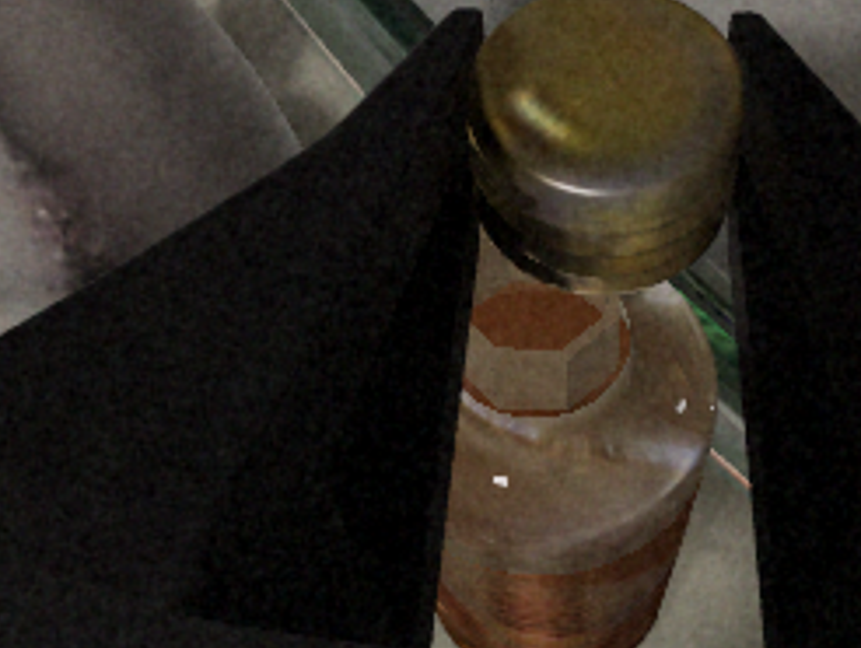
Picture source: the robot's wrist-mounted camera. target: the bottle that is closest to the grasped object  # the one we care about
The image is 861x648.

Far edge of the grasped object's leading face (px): (596, 79)
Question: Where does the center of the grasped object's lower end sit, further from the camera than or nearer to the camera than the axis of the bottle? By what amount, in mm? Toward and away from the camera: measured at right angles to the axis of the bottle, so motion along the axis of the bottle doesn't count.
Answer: Further, 2.4 mm
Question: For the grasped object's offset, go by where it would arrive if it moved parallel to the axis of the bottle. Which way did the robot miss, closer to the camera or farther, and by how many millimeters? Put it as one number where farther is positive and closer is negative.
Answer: +2.4 mm
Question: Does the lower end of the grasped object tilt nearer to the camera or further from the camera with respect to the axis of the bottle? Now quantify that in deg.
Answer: Further, 5 degrees
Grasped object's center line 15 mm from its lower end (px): (604, 100)
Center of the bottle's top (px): (531, 284)
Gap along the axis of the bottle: 17.3 mm
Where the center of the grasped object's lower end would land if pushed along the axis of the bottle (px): (599, 265)
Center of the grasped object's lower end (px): (601, 181)
